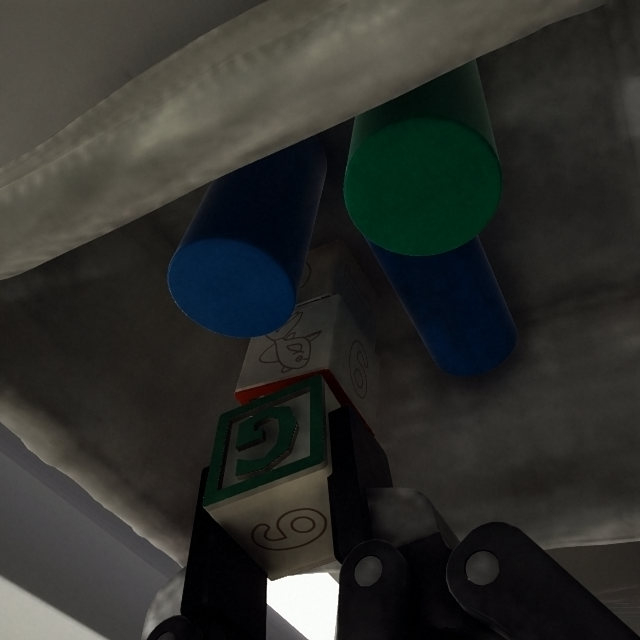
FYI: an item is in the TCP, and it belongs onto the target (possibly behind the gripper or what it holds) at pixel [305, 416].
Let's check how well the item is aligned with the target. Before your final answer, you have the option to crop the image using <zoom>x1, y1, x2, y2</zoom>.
<zoom>180, 310, 480, 610</zoom>
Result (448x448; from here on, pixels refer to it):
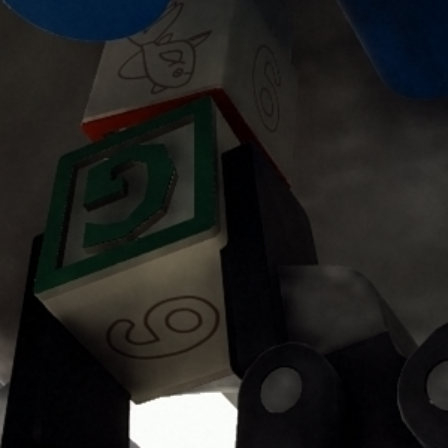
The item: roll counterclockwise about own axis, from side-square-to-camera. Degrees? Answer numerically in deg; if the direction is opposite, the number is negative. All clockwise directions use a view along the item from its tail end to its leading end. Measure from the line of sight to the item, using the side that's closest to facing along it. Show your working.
Across its leading end, its midline runs from [102, 211] to [249, 154]
Square to the camera, that would run from [91, 182] to [256, 184]
So it's rolled about 29° counterclockwise
So: 29
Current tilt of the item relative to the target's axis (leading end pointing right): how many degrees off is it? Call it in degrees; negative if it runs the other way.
-7
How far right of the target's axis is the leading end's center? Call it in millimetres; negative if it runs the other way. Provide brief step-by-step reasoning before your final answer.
Leading end at [174, 183], target at [187, 159]
Gap along the axis ≈ 6.6 mm
Pushed straight on, it lands at [179, 154]
Its miss has a component of 8.2 px left
Scale that way ≈ 5.47 px/mm
Offset = 8.2 / 5.47 = 1.5 mm
So: -1.5
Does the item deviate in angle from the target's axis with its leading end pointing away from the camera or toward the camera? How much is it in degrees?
Away, 12°
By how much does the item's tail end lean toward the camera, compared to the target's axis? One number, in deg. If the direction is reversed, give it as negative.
12
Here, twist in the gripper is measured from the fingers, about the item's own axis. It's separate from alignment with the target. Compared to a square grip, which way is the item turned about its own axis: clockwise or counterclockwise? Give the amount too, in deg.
Clockwise, 3°
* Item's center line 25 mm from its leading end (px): [172, 297]
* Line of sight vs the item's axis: 43°
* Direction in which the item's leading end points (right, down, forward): [-0.02, -0.52, 0.85]
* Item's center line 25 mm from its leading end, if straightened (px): [150, 315]
